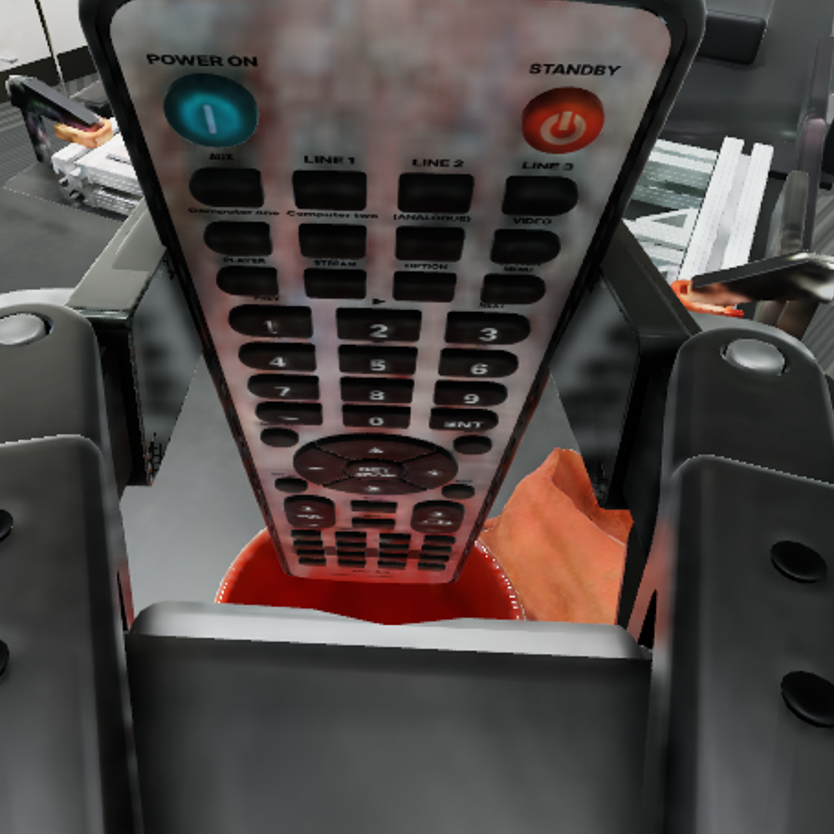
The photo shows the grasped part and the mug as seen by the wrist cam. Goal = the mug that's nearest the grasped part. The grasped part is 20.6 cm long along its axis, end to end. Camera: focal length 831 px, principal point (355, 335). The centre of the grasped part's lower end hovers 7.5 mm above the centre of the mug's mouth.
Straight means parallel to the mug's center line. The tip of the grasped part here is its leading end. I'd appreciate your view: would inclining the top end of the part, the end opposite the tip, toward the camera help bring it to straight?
No

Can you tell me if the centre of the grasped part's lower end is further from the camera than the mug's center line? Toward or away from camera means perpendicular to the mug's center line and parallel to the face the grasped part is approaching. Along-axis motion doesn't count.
yes

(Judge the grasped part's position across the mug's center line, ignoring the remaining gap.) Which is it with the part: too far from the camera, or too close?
Too far from the camera, 18 mm.
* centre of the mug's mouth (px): (368, 620)
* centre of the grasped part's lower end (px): (371, 551)
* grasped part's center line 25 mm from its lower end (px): (372, 527)
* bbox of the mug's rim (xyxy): [220, 501, 516, 775]
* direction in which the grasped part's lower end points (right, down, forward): [0.01, 0.48, 0.88]
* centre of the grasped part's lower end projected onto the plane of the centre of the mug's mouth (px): (371, 565)
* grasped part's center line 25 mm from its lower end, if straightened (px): (374, 498)
